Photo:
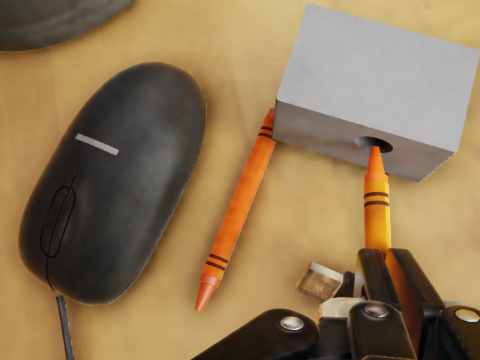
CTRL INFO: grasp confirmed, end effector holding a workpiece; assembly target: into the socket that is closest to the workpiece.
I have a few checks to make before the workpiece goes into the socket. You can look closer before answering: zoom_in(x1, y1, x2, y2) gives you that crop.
zoom_in(290, 100, 420, 230)
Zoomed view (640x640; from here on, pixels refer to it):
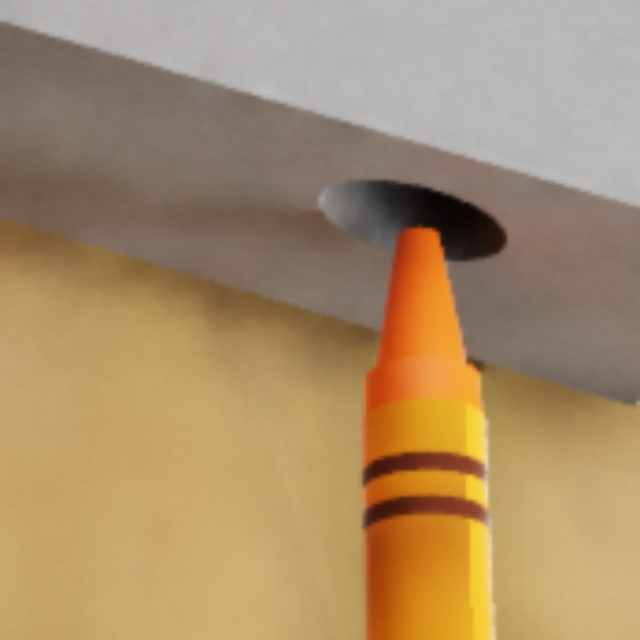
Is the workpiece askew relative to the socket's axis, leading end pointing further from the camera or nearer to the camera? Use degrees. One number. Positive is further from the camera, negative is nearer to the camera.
5
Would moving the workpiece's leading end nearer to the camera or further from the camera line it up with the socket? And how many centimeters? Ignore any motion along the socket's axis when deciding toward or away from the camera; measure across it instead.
0.15 cm nearer
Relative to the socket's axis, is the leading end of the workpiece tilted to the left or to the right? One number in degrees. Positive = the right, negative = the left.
-15
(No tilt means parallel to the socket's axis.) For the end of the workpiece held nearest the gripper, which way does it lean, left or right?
right
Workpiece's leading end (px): (417, 230)
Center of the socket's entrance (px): (412, 221)
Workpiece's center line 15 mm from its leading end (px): (423, 434)
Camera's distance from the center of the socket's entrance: 18.5 cm
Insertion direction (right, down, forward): [0.31, -0.92, 0.25]
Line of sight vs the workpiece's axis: 65°
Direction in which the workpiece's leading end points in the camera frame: [0.07, -0.93, 0.37]
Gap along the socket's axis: 0.00 cm
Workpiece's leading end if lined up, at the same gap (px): (411, 221)
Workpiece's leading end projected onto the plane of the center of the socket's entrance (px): (417, 230)
